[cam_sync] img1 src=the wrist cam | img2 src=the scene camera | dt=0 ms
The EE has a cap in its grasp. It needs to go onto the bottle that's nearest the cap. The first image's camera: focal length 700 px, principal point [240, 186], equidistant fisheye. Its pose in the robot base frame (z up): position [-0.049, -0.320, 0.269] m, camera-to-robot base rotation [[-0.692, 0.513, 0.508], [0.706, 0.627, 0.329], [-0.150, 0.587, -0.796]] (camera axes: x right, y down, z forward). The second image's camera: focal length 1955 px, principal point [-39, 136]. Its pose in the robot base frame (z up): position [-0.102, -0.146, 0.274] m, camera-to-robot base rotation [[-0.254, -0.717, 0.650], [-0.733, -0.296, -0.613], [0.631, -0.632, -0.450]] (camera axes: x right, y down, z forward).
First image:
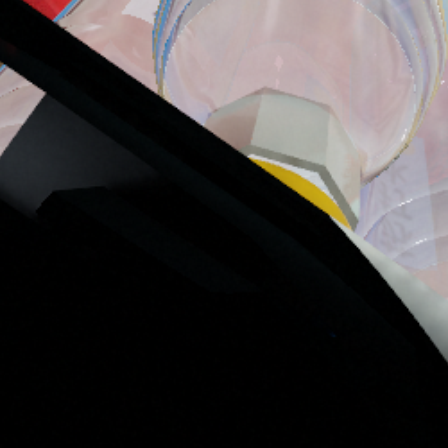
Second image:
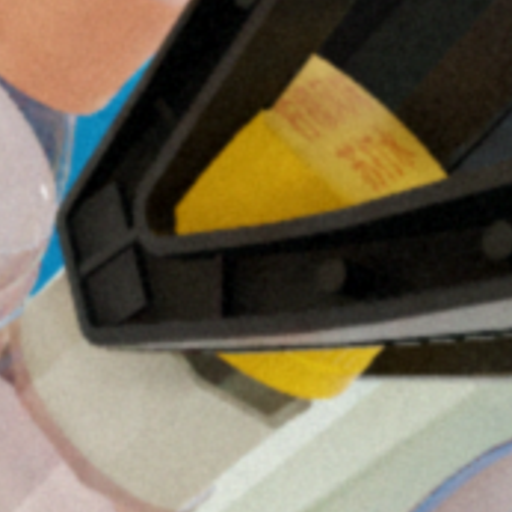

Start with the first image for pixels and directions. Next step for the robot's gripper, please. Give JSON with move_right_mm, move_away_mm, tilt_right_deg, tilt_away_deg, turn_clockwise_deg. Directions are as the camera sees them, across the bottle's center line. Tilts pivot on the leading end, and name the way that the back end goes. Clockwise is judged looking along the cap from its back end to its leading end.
{"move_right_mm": 2.5, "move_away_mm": -2.4, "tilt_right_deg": 2, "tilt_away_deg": -6, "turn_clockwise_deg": 0}
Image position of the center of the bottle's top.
[264, 224]
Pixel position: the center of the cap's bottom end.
[241, 244]
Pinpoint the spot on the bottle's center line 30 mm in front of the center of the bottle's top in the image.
[229, 400]
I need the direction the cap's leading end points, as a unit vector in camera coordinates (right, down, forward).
[0.20, -0.66, 0.73]
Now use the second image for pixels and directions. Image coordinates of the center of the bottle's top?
[214, 315]
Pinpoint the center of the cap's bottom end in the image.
[223, 274]
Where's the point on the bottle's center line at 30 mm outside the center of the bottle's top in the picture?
[449, 113]
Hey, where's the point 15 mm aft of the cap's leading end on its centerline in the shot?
[325, 163]
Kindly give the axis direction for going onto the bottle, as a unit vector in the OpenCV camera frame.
[-0.63, 0.63, 0.45]
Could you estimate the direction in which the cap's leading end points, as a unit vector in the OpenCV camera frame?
[-0.58, 0.71, 0.40]
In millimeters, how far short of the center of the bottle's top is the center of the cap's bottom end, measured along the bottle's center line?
2.3 mm
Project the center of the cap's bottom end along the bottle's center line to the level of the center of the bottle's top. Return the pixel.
[206, 289]
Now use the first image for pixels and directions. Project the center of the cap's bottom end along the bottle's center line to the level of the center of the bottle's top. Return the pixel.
[243, 233]
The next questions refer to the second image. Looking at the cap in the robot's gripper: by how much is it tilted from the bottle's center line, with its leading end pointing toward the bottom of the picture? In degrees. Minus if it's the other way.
6
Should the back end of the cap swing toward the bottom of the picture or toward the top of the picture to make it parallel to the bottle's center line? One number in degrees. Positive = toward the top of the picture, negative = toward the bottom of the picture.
-6
